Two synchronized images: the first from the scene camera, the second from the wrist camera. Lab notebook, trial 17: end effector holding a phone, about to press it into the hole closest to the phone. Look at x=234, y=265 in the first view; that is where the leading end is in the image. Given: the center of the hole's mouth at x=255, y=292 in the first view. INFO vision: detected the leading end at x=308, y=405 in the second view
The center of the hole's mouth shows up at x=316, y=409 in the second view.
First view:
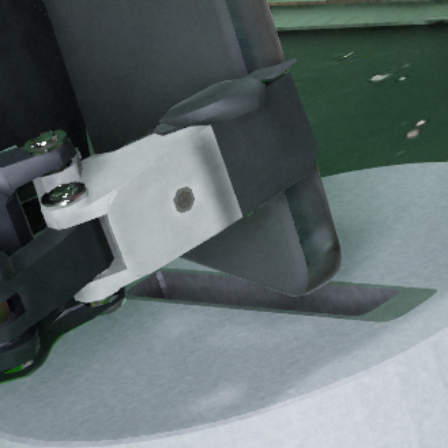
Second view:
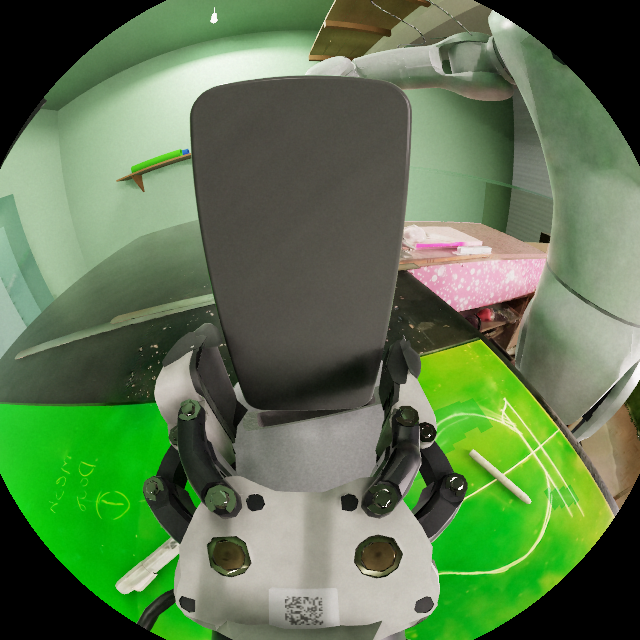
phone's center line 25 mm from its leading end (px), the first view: x=200, y=160
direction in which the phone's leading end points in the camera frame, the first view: [0.28, 0.87, 0.40]
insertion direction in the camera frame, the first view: [0.31, 0.89, 0.34]
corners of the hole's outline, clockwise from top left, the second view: x=256, y=412, x=371, y=389, x=377, y=402, x=257, y=427
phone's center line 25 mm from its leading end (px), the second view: x=307, y=379
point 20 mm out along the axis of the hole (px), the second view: x=314, y=390
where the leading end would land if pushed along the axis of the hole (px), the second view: x=309, y=410
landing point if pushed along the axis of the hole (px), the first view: x=243, y=290
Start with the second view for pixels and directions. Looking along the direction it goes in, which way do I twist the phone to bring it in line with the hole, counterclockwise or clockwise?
Twist it 10° counterclockwise.
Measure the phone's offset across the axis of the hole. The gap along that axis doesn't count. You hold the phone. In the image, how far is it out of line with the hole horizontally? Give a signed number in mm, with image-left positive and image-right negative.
+5 mm
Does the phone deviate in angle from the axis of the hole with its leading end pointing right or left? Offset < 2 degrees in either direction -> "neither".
left
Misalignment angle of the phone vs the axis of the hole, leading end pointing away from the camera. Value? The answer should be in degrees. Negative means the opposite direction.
1
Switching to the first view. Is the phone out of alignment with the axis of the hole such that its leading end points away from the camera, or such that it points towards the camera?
away
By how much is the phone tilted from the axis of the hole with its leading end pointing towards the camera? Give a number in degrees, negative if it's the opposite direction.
-3
